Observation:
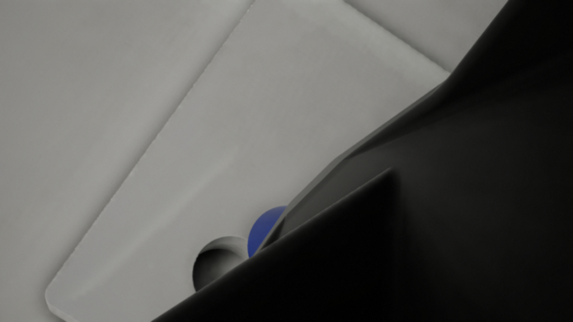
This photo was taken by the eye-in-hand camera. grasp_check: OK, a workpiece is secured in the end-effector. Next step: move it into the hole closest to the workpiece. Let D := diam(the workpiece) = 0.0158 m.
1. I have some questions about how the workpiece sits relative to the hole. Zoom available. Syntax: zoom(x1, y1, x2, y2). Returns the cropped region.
zoom(160, 112, 370, 322)
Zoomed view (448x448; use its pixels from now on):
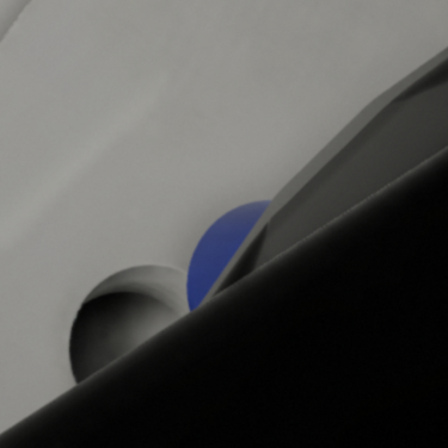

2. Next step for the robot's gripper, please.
Swing the workpiece's rear end 13.9 degrees up in the image, pivoting on its leading end. Shift the workpiece 7.0 mm left and 3.7 mm down in the image. Then guide it straight in.

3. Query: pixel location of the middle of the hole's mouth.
(154, 348)

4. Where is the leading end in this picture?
(268, 285)

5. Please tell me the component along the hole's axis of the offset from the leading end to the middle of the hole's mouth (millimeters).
15.7 mm

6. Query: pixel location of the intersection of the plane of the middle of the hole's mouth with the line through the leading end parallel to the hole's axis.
(221, 316)
